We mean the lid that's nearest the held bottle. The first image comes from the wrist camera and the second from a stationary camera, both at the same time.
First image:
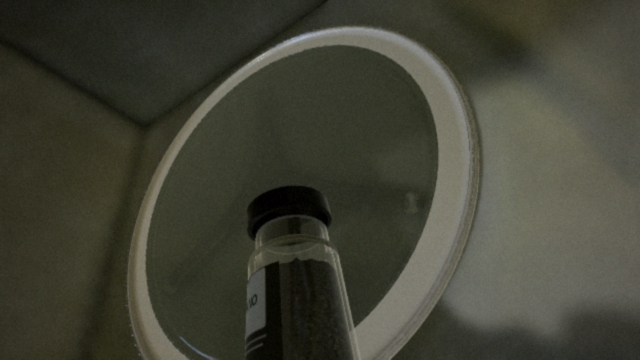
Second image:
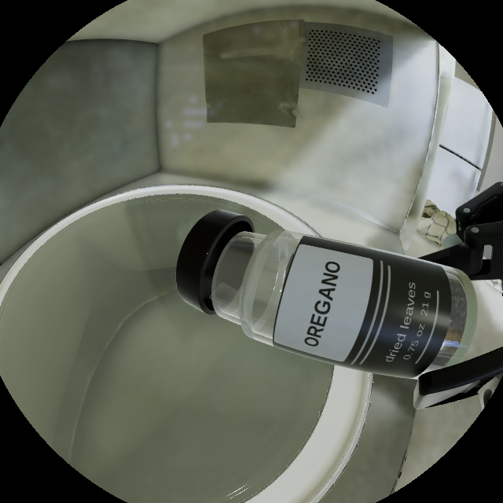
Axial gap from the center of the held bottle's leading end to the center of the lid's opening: 4 mm
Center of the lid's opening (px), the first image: (290, 227)
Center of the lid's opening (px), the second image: (232, 267)
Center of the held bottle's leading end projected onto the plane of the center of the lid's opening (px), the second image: (230, 272)
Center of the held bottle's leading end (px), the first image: (292, 236)
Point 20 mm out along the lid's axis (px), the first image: (296, 264)
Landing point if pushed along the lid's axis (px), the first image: (291, 230)
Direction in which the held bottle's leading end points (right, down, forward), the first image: [-0.15, -0.71, 0.69]
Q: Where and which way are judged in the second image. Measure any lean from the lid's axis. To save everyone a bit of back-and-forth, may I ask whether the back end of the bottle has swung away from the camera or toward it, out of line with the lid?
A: Toward
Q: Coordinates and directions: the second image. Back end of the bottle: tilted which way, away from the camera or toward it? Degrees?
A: Toward the camera, 5°
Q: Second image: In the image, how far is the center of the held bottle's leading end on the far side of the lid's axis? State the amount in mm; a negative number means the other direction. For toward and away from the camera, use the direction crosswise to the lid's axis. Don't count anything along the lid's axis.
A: 1
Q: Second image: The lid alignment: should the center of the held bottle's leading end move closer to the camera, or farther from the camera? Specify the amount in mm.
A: Closer, 1 mm
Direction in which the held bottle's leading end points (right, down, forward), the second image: [-0.89, -0.20, 0.41]
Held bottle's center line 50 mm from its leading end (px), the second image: (360, 307)
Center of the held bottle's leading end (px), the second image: (238, 275)
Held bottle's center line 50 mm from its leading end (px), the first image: (301, 343)
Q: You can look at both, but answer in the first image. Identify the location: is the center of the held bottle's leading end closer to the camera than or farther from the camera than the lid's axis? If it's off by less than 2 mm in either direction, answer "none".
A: Farther
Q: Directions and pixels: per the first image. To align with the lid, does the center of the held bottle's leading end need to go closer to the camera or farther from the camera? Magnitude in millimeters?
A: Closer, 2 mm
